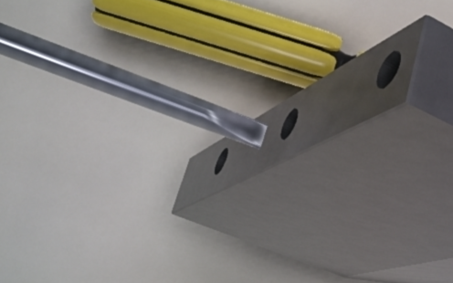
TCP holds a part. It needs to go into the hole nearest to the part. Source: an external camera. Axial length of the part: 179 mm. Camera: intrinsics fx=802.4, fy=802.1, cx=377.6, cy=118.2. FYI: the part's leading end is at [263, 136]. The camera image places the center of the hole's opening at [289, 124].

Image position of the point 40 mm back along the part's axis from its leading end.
[46, 55]

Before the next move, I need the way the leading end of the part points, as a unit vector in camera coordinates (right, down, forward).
[0.88, 0.35, 0.32]

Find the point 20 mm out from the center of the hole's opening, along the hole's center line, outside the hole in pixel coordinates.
[194, 81]

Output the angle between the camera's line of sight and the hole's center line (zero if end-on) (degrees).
71.0°

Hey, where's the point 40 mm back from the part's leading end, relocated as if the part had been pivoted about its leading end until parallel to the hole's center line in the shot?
[50, 44]

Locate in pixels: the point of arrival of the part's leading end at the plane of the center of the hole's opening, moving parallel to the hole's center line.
[286, 146]

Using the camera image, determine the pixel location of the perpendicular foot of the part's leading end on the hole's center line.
[267, 114]

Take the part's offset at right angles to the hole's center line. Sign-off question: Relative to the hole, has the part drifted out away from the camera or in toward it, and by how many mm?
In toward the camera, 3.7 mm

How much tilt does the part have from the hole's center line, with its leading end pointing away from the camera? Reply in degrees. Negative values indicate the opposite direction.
-6.1

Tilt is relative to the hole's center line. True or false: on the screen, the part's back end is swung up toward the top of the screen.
False

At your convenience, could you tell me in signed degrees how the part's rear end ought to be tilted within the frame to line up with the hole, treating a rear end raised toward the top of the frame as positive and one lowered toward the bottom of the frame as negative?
+3.0°

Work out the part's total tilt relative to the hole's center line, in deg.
6.8°
